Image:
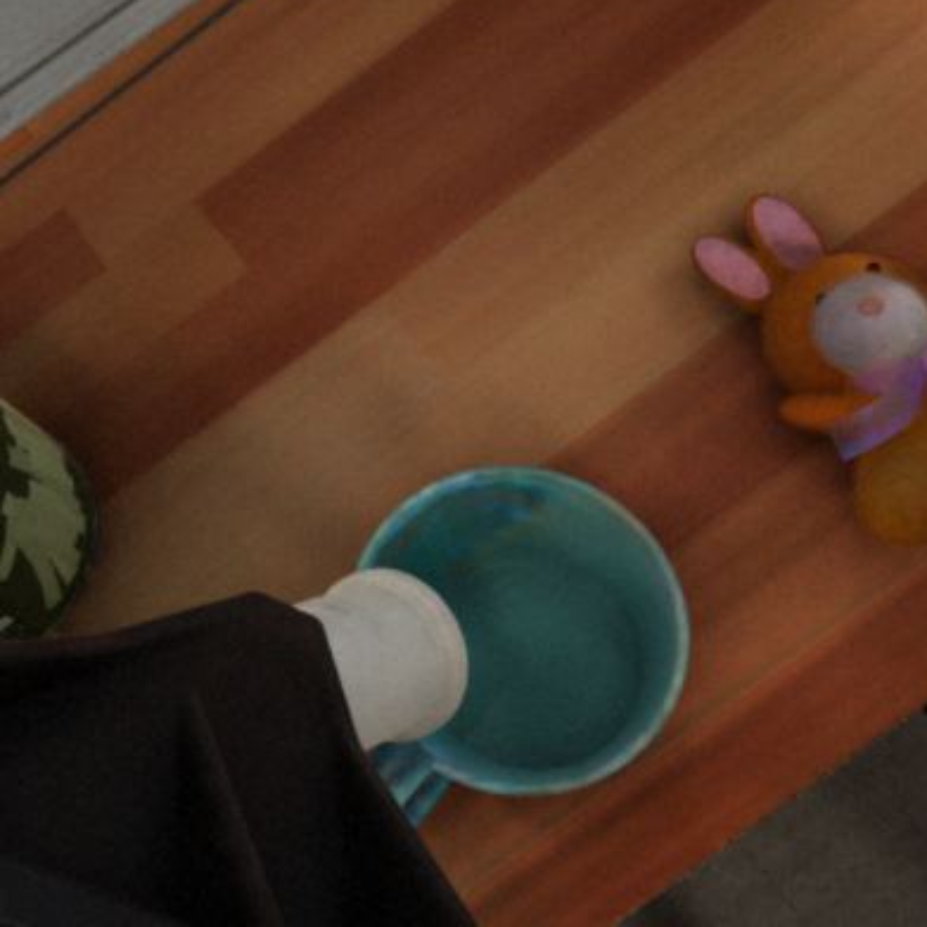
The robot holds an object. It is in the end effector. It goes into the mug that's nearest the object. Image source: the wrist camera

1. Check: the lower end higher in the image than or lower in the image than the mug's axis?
lower
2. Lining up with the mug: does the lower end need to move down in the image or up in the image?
up
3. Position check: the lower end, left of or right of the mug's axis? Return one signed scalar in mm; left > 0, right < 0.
19.6
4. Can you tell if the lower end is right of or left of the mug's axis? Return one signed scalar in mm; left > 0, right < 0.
19.6
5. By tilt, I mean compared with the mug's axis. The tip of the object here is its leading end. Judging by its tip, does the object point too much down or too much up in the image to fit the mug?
up
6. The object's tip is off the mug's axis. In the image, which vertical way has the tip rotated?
Up
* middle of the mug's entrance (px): (507, 620)
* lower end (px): (393, 651)
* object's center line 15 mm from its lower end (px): (346, 669)
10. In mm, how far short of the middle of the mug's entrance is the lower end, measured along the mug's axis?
Unclear from nearly end-on: roughly 0 to 19 mm. A side view would help.
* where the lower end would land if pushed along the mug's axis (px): (401, 659)
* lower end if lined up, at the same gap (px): (502, 610)
